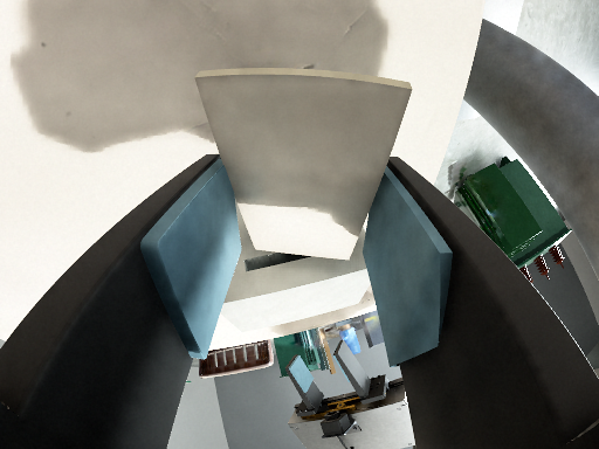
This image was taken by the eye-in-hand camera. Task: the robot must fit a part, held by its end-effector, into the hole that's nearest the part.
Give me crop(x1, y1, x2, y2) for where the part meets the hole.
crop(140, 0, 490, 350)
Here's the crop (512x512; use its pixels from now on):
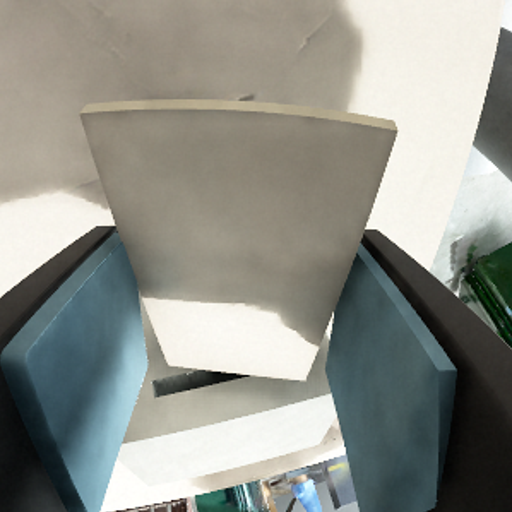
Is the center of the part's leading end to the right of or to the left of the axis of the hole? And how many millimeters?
3.7 mm right
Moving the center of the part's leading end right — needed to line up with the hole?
no
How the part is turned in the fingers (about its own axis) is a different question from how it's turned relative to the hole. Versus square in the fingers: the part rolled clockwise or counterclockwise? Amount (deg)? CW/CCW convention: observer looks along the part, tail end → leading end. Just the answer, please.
6° clockwise
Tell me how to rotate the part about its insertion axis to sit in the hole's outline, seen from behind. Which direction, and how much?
Counterclockwise, 22 degrees
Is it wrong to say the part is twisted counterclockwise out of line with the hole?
Yes
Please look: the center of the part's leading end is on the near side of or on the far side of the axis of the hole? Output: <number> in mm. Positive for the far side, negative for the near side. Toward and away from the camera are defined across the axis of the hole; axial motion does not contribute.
-1.4
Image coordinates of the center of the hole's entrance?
(222, 373)
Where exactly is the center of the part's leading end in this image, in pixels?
(236, 369)
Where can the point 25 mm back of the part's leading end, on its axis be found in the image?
(236, 321)
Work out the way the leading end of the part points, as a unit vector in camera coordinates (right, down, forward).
[0.01, 0.48, 0.88]
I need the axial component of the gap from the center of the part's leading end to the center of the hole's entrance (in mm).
4.5
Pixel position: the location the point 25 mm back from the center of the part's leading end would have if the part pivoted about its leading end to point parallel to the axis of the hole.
(235, 312)
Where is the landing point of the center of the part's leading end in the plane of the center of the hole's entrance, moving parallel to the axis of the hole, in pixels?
(236, 377)
